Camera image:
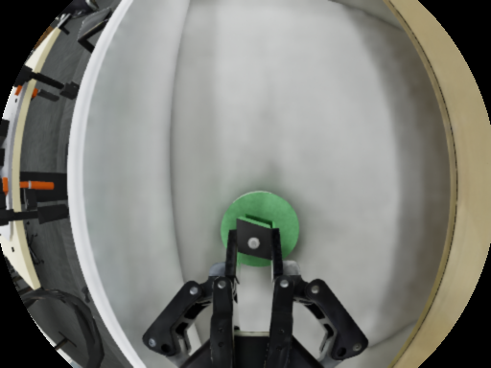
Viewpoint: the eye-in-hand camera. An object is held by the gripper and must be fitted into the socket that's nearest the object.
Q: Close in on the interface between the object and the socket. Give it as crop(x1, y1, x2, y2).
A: crop(210, 190, 310, 290)
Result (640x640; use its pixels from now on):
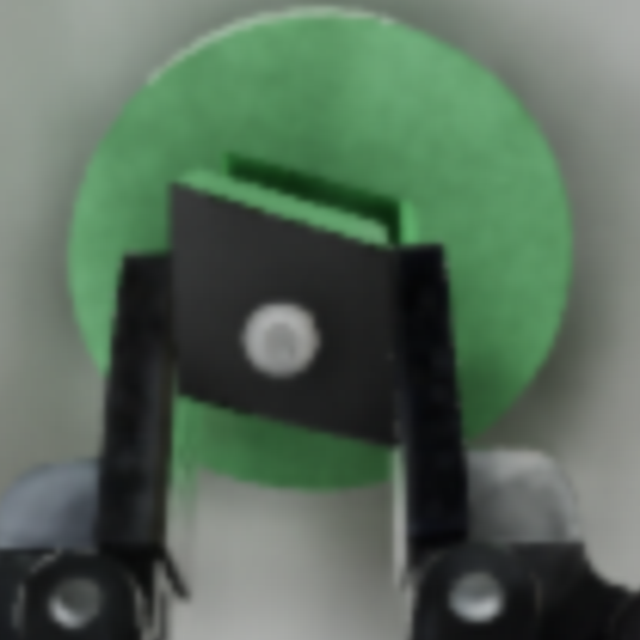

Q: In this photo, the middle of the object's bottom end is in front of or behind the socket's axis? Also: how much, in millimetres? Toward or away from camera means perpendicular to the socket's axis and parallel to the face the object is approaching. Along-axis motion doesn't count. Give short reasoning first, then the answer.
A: Leading end at (295, 283), socket at (324, 269)
Gap along the axis ≈ 9.6 mm
Pushed straight in, it lands at (293, 263)
Its miss has a component of 10.0 px toward the viewer
Scale that way ≈ 6.73 px/mm
Offset = 10.0 / 6.73 = 1.5 mm
So: 1.5 mm in front

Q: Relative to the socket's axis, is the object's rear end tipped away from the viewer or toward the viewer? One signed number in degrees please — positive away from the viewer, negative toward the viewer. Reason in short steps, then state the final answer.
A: If it were straight, the object would be seen about 17° from end-on
It's seen about 10° from end-on
Its rear end leans 17 - 10 = 7° toward the viewer, so its leading end points away from the viewer
So: -7

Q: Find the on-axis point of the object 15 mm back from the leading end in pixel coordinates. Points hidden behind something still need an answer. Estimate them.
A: (290, 304)

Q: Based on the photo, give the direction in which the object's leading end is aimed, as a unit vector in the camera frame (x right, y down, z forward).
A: [0.10, 0.12, 0.99]
